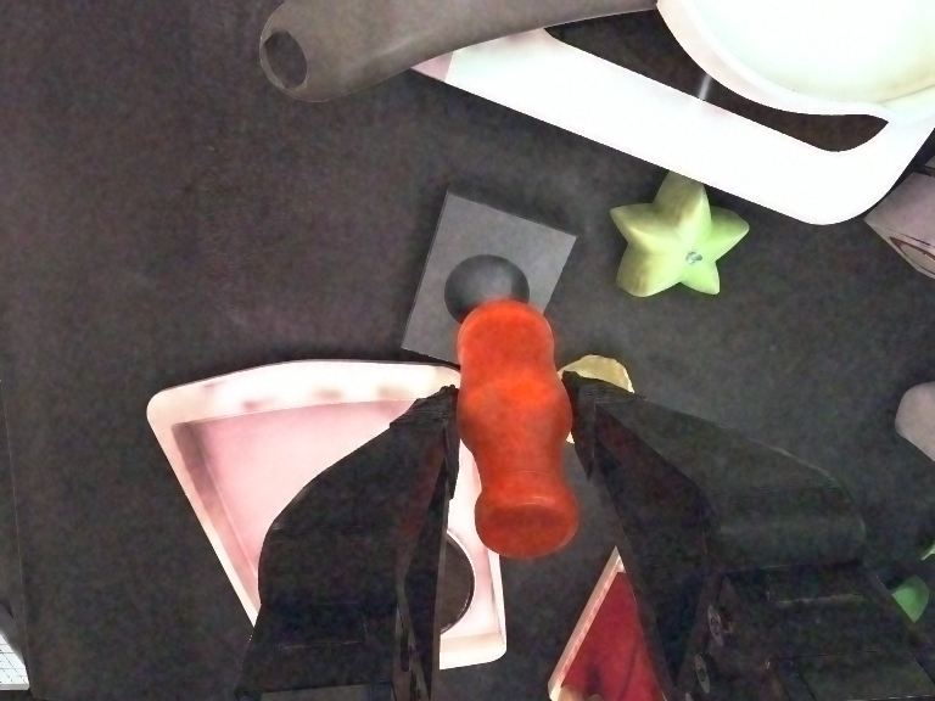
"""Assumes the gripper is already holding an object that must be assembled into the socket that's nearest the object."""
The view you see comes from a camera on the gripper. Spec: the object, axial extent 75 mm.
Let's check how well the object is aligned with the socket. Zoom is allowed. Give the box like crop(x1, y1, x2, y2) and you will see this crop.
crop(210, 170, 640, 600)
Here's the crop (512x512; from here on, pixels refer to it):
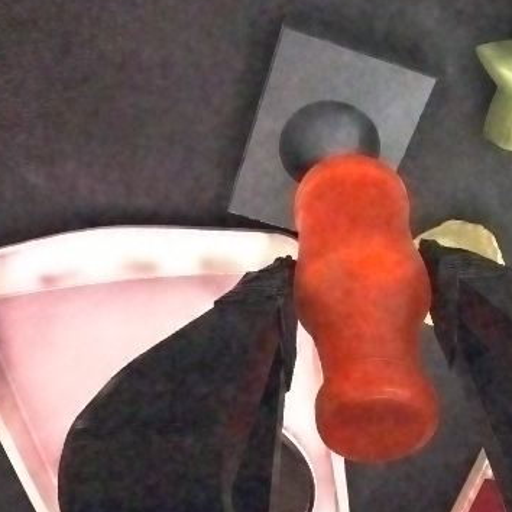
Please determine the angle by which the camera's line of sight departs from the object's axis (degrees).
31°
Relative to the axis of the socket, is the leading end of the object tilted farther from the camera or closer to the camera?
Closer
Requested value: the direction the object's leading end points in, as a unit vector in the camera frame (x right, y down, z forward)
[-0.01, -0.53, 0.85]
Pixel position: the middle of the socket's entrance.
(329, 148)
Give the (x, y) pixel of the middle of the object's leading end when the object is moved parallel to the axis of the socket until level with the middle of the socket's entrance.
(345, 156)
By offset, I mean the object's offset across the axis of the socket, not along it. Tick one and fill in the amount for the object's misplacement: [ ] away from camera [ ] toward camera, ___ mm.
Away from camera, 3.2 mm
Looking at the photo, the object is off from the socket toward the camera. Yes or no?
No
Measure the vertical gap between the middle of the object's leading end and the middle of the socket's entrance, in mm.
29.8 mm
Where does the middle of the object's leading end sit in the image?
(350, 200)
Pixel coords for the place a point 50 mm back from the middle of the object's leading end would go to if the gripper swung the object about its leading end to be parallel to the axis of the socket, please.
(364, 315)
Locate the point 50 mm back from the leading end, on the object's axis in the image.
(367, 327)
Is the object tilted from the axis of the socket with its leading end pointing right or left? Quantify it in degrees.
Left, 1°
